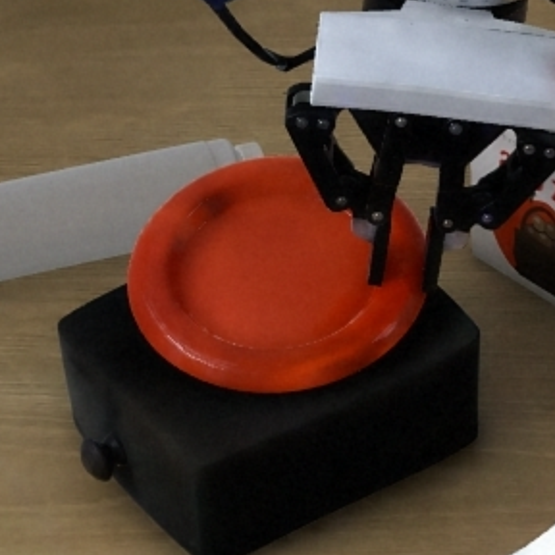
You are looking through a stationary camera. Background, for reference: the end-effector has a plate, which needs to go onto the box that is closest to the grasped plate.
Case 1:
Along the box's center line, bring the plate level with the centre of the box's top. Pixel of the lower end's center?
(280, 302)
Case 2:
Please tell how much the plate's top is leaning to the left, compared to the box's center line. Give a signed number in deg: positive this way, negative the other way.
+2
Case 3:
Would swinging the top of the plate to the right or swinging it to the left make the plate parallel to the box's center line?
right
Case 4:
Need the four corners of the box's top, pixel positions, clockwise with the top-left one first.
(46, 315), (336, 191), (496, 335), (195, 472)
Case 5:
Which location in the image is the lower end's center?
(279, 274)
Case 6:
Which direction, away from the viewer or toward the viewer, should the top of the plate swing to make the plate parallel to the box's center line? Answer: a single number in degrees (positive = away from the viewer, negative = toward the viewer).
+12
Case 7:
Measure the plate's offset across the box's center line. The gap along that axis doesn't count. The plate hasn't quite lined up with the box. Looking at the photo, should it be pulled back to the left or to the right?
It should be pulled back to the left.
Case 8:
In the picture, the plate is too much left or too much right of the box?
Too much right
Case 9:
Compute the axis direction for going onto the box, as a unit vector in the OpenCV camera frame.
[0.04, 0.76, 0.65]
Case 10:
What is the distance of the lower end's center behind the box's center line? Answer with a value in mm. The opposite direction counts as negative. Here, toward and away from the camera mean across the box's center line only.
+17
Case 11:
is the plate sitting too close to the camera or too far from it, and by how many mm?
too far from the camera, 17 mm
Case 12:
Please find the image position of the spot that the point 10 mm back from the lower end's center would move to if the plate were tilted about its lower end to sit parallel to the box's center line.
(278, 258)
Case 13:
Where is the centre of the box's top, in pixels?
(269, 325)
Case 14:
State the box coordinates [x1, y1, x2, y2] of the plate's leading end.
[128, 161, 428, 393]
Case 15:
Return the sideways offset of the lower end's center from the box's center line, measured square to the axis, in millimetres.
18 mm
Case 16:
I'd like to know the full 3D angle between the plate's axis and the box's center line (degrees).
12 degrees
